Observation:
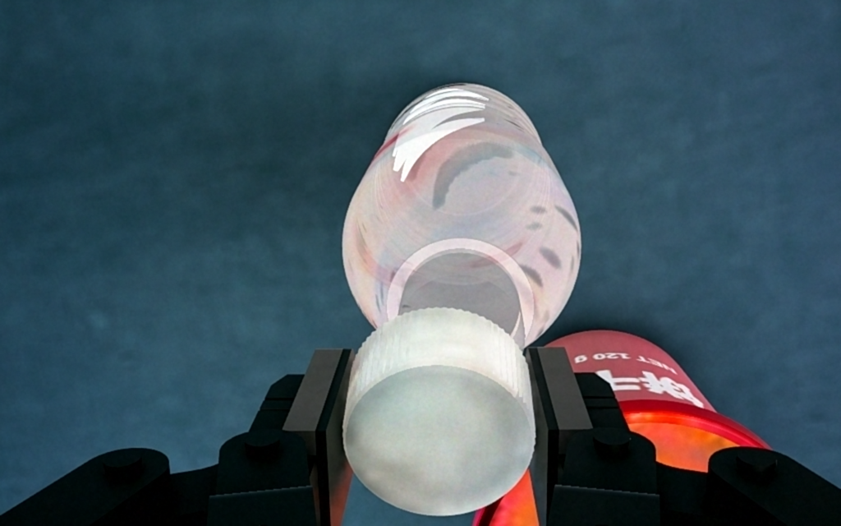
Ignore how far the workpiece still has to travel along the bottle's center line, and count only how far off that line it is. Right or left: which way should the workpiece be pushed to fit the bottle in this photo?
It should be pushed to the right.

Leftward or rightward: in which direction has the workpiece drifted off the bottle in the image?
Leftward

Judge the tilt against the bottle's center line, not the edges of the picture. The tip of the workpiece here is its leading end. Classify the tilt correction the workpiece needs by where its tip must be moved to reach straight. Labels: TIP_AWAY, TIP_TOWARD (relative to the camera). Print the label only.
TIP_AWAY

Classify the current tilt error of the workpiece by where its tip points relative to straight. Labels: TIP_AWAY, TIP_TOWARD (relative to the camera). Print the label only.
TIP_TOWARD

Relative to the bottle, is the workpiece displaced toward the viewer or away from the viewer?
Away from the viewer

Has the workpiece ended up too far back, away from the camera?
Yes
